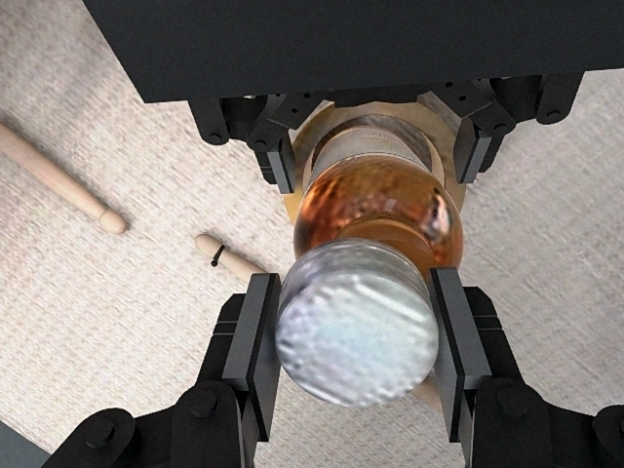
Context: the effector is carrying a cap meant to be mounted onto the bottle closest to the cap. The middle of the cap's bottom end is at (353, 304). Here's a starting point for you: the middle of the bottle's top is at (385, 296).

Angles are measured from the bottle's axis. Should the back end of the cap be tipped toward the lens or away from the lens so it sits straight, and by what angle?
Toward the lens, 4°

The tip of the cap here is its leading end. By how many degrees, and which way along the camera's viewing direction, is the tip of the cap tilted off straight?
4° toward the camera

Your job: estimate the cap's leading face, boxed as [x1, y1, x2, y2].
[280, 237, 428, 364]

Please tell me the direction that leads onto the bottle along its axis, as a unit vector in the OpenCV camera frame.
[0.10, -0.33, 0.94]

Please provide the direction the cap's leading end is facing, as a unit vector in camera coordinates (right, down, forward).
[0.08, -0.39, 0.92]

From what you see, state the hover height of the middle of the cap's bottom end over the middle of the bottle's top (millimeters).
5.8 mm

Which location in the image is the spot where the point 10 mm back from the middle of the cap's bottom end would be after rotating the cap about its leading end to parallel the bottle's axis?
(352, 323)

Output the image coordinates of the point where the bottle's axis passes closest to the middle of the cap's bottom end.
(386, 305)

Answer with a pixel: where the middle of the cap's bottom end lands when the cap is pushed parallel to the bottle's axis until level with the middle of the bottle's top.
(353, 295)
